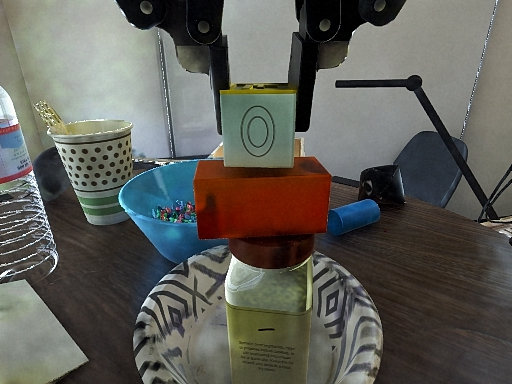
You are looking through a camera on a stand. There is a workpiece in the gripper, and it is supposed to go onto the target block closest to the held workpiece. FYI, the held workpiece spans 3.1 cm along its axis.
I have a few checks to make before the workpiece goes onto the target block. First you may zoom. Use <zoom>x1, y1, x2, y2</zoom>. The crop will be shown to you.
<zoom>160, 0, 410, 250</zoom>
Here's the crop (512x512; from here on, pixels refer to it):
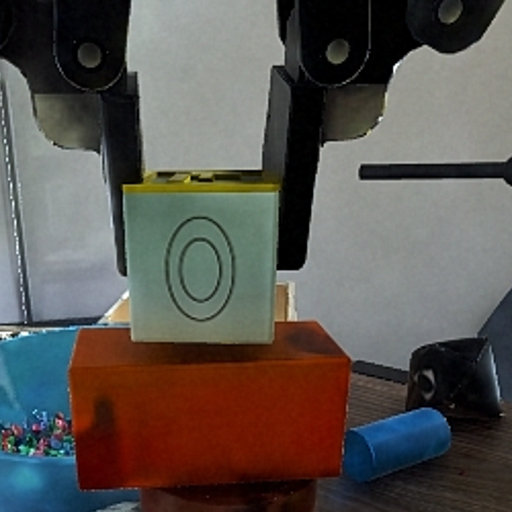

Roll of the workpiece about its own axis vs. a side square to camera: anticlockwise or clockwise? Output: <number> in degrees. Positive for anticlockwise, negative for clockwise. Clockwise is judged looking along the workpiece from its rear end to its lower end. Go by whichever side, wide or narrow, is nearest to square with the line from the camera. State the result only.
-5.1

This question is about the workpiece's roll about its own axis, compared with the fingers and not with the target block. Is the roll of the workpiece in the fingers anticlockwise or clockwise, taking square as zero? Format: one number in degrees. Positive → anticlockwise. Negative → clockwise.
-9.6

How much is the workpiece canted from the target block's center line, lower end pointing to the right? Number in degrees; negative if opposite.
0.7

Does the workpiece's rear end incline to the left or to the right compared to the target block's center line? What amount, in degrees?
left, 0.7°

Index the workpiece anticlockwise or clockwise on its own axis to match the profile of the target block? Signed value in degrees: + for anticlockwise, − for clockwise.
11.1

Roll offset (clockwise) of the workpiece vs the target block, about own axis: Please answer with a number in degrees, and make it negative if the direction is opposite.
11.1

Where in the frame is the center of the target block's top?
[205, 341]

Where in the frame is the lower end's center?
[206, 322]

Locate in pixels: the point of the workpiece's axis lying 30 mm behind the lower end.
[205, 181]

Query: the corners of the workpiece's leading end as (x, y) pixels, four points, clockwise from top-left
[152, 303], [272, 304], [273, 345], [129, 342]

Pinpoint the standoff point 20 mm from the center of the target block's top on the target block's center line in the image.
[205, 252]

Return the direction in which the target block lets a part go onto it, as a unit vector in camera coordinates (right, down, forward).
[0.01, 0.92, 0.39]

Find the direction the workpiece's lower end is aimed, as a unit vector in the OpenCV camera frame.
[0.02, 0.92, 0.40]

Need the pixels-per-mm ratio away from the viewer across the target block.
1.4

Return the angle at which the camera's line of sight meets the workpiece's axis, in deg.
72.5°

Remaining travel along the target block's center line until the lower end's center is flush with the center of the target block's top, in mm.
4.4 mm

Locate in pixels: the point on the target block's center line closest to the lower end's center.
[205, 322]

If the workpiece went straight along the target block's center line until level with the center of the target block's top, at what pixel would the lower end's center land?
[206, 341]
